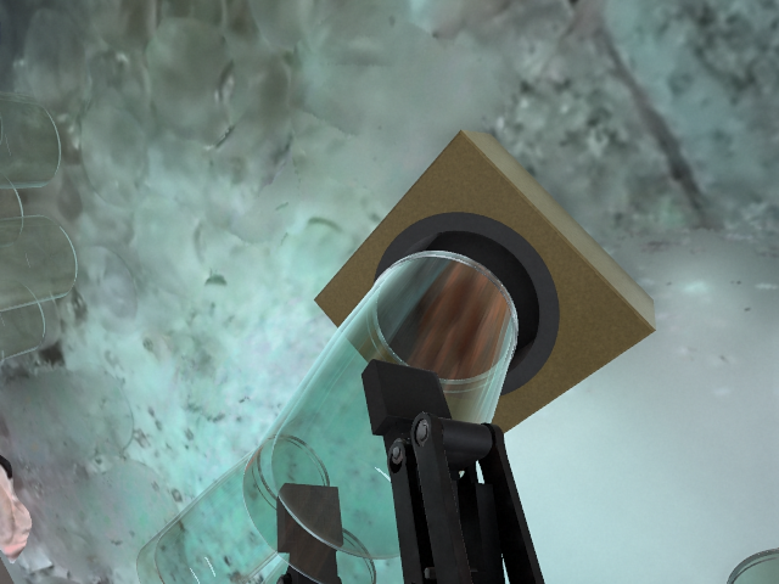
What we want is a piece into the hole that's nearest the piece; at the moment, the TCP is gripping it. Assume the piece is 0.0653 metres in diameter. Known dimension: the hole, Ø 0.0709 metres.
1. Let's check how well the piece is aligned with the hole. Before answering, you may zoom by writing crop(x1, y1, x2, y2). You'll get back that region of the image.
crop(180, 144, 620, 584)
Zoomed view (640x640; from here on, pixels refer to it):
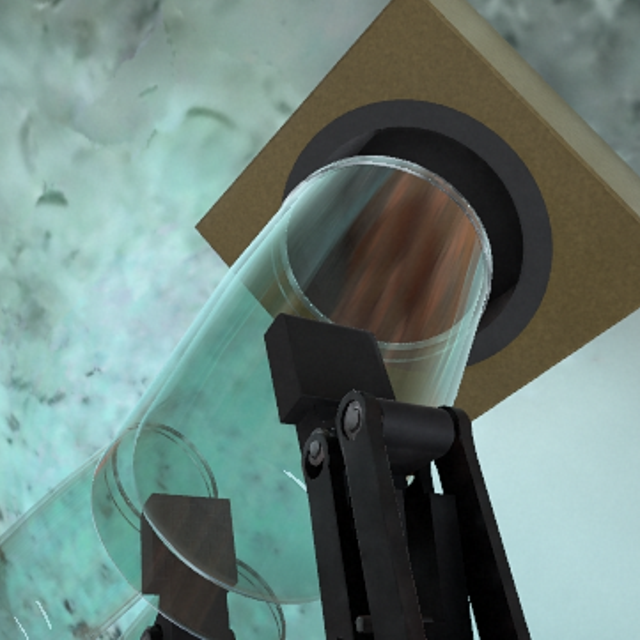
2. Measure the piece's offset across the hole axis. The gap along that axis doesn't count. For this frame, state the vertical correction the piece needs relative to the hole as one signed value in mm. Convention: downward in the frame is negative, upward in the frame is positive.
+2.0 mm
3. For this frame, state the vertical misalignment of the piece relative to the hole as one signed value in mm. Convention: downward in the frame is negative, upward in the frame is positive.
-2.0 mm
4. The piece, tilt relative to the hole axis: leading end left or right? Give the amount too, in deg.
left, 6 deg
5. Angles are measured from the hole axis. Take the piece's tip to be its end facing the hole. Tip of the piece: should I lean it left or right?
Right.
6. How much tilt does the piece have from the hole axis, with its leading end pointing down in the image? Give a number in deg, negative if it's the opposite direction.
-10
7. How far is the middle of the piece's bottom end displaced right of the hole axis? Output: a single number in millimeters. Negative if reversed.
-3.4
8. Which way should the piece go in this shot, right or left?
It should go right.
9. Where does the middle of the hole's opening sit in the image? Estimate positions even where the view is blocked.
[404, 241]
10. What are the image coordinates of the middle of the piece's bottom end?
[381, 256]
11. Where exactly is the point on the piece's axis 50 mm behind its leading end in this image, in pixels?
[328, 352]
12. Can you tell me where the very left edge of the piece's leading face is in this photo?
[280, 246]
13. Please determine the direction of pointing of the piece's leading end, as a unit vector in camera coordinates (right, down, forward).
[0.34, -0.41, 0.85]
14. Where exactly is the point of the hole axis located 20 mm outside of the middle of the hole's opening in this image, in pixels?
[382, 260]
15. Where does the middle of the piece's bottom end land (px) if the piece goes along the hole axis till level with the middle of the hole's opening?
[393, 246]
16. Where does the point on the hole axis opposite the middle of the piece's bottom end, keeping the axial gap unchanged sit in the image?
[392, 251]
